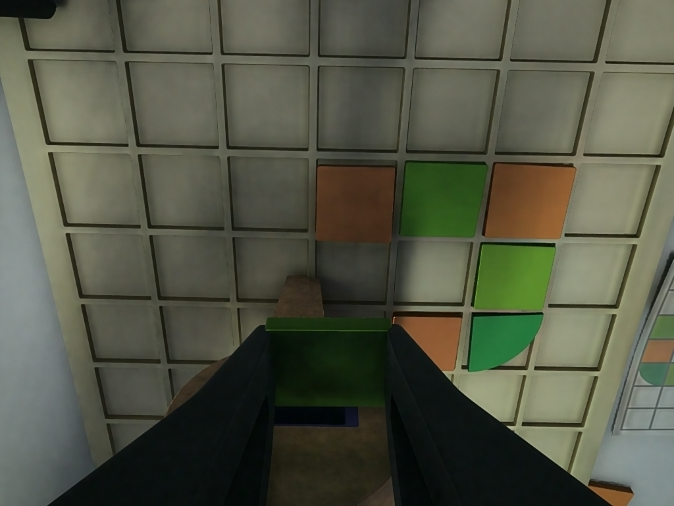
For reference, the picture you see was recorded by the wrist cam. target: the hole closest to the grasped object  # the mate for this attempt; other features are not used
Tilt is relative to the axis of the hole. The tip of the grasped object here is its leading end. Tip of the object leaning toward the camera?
No

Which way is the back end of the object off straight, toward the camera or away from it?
Toward the camera, by 13°.

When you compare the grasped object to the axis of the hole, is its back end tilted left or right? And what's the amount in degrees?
1° left

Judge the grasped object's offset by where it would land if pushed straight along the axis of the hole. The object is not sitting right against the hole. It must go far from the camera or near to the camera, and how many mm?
Far from the camera, by 4.4 mm.

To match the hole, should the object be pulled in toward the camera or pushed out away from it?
Pushed out

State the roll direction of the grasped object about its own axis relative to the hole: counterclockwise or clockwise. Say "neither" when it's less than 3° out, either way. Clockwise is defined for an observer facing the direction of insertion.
neither

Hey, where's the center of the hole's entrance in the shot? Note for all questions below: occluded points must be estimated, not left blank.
[286, 414]

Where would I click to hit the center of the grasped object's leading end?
[330, 400]

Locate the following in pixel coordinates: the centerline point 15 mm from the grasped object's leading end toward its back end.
[330, 359]

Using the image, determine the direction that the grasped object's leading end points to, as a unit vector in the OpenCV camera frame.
[-0.02, 0.77, 0.64]

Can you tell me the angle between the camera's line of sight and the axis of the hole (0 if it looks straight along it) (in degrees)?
47

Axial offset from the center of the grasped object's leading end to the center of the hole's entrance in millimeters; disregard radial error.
8.1 mm

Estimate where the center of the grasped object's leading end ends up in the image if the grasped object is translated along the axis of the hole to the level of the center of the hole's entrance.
[329, 426]
